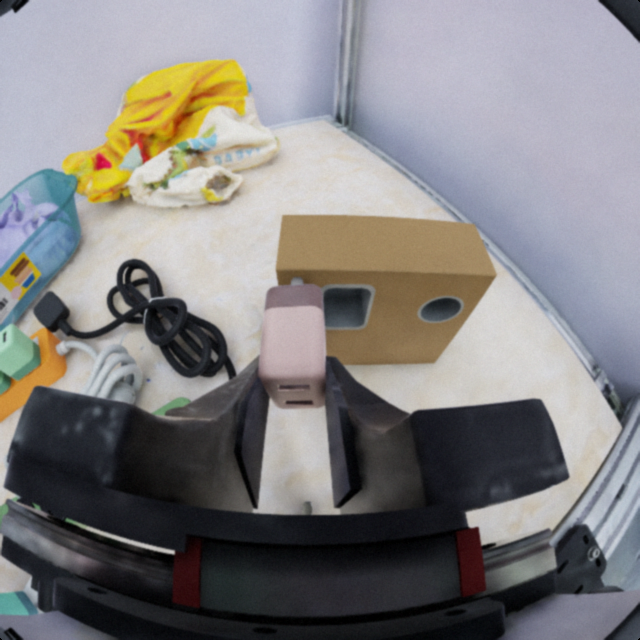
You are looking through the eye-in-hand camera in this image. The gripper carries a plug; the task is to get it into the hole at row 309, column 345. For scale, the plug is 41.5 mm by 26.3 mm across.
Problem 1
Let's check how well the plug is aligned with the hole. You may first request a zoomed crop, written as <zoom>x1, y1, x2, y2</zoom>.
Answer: <zoom>160, 200, 420, 460</zoom>
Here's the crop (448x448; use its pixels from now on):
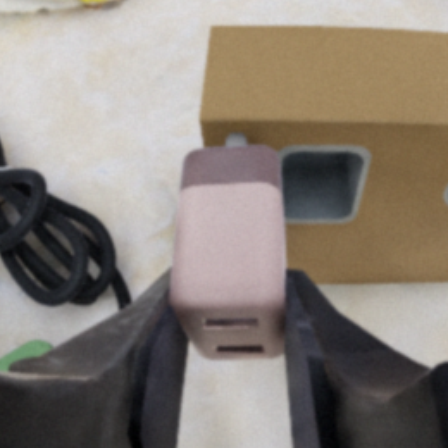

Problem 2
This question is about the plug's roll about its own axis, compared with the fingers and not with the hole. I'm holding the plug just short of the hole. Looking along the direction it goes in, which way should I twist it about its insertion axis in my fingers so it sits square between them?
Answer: Clockwise

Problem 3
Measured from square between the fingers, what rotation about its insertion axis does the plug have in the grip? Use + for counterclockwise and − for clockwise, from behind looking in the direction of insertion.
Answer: 5°

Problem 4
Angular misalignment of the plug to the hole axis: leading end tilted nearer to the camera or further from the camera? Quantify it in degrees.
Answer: Further, 3°

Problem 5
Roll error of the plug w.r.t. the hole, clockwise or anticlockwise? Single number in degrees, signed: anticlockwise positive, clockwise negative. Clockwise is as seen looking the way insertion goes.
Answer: 4

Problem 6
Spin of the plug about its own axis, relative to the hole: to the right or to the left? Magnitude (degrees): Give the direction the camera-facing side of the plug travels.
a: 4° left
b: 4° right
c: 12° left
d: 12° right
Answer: a

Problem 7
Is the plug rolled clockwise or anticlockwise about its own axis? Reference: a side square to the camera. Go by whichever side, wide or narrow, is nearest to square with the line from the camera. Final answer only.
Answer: Anticlockwise

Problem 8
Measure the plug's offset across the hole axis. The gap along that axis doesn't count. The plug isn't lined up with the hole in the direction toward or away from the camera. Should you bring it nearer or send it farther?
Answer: Farther

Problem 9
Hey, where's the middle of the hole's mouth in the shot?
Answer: x=319, y=188

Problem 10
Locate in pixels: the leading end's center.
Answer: x=238, y=147

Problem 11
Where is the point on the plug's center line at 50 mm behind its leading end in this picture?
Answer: x=234, y=294

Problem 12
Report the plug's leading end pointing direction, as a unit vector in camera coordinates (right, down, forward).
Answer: [-0.02, -0.82, 0.57]

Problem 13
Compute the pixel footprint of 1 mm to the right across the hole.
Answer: 2.8

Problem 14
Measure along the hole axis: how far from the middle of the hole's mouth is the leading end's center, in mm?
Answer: 2 mm

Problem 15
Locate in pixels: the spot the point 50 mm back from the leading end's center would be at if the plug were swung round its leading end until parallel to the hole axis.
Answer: x=232, y=298

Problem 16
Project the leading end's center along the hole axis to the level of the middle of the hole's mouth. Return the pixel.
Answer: x=239, y=142

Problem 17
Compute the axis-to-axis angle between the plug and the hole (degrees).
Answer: 3°
